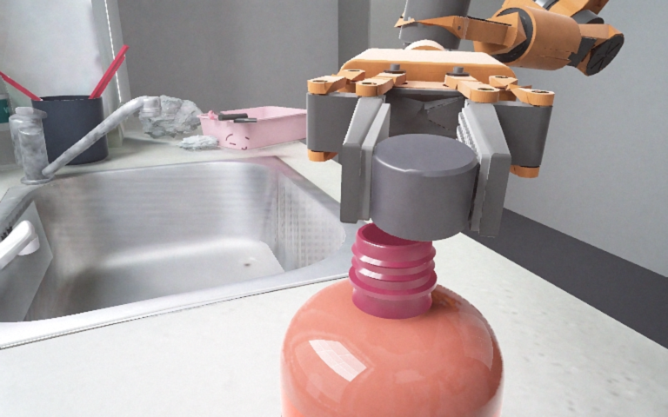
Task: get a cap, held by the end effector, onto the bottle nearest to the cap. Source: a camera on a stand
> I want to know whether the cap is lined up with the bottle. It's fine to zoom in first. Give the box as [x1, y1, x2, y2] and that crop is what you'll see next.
[290, 110, 530, 350]
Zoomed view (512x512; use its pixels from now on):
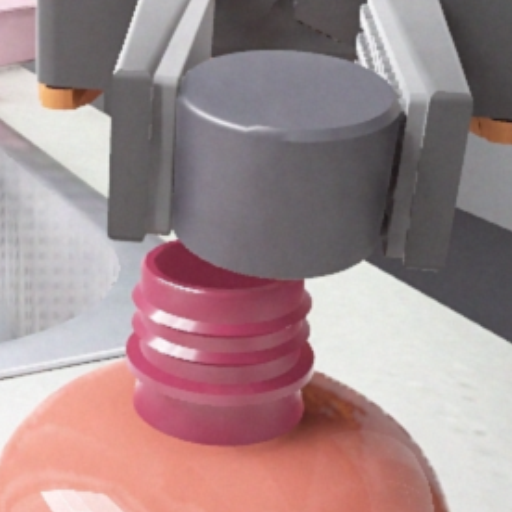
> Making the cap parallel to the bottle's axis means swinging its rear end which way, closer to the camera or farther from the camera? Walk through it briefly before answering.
If it were straight, the cap would be seen about 71° from end-on
It's seen about 60° from end-on
Its rear end leans 71 - 60 = 11° closer to the camera, so its lower end points farther from the camera
So: Farther
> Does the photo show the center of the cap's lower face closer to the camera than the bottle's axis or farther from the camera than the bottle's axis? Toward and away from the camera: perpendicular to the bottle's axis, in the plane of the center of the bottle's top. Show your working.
Lower end at (273, 224), bottle at (222, 262)
Gap along the axis ≈ 8.0 mm
Pushed straight on, it lands at (270, 282)
Its miss has a component of 17.8 px closer to the camera
Scale that way ≈ 2.87 px/mm
Offset = 17.8 / 2.87 = 6.2 mm
So: Closer
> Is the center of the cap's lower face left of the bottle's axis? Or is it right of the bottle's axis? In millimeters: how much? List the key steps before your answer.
Lower end at (273, 224), bottle at (222, 262)
Gap along the axis ≈ 8.0 mm
Pushed straight on, it lands at (270, 282)
Its miss has a component of 48.2 px right
Scale that way ≈ 7.7 px/mm
Offset = 48.2 / 7.7 = 6.3 mm
So: 6.3 mm right
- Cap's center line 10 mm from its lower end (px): (280, 152)
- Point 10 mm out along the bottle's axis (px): (225, 191)
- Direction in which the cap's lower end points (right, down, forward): [0.01, 0.87, 0.49]
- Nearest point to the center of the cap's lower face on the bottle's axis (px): (224, 206)
